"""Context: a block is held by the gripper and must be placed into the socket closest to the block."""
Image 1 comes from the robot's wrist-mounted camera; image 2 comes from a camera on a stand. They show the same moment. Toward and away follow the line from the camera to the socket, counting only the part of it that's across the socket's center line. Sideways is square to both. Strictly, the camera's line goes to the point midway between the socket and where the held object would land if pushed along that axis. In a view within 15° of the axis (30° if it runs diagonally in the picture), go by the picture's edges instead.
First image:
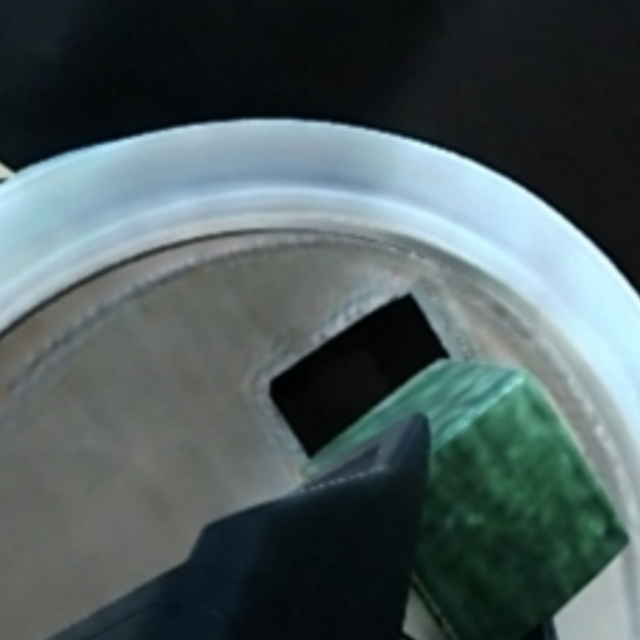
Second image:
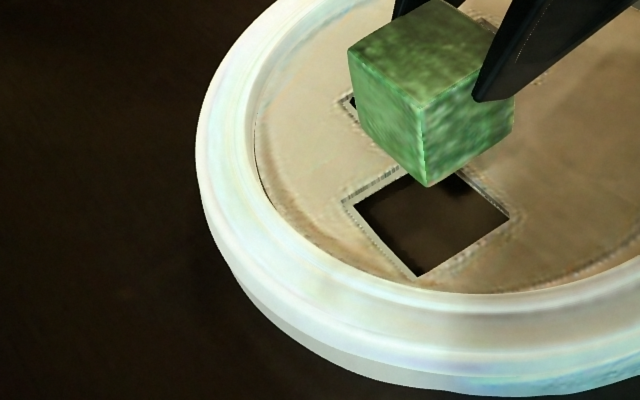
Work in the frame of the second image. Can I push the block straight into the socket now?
Not yet. Shift the block 5.6 mm left and 8.6 mm to the near side. Then push it straight in.
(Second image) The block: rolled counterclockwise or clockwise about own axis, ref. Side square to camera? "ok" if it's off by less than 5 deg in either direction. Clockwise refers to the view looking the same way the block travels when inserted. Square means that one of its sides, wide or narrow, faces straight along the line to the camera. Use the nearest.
counterclockwise
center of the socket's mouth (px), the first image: (397,415)
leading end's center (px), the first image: (418,489)
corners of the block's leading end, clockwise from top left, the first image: (290,470), (440,354), (536,506), (396,629)
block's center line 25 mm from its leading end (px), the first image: (491,517)
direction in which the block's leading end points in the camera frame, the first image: [-0.38, 0.09, 0.92]
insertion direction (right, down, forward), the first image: [-0.39, 0.07, 0.92]
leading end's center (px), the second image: (435,131)
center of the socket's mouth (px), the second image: (423,209)
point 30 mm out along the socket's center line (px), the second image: (413,136)
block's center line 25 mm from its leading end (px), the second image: (429,61)
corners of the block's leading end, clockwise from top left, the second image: (358,129), (442,77), (515,133), (427,192)
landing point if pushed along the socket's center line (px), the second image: (440,184)
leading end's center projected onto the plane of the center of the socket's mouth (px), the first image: (367,467)
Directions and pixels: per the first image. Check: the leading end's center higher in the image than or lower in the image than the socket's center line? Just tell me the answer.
lower
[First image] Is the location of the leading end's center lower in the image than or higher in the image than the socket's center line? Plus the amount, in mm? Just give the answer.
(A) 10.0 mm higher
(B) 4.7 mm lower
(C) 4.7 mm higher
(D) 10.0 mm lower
D
